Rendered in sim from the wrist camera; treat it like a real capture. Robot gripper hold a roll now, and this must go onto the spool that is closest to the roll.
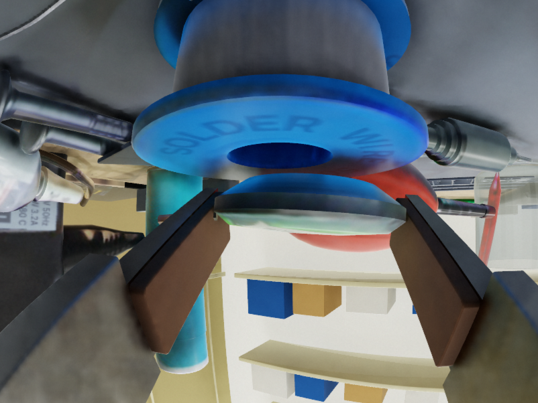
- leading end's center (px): (311,186)
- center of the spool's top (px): (280,157)
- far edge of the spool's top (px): (285,181)
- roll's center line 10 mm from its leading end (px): (309,225)
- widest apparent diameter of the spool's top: 300 px
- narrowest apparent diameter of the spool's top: 87 px
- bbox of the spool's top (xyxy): [130, 94, 430, 181]
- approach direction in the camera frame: [-0.01, -1.00, 0.03]
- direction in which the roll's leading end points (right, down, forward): [0.06, -1.00, 0.04]
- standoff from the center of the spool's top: 3 mm
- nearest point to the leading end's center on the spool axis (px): (280,172)
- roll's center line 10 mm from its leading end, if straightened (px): (311,225)
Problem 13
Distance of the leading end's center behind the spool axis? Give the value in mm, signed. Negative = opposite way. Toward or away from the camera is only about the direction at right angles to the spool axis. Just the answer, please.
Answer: 19
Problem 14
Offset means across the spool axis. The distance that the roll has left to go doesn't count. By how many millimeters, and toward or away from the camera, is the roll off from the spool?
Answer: 19 mm away from the camera.
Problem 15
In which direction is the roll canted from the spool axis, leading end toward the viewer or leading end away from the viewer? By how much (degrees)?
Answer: 0°
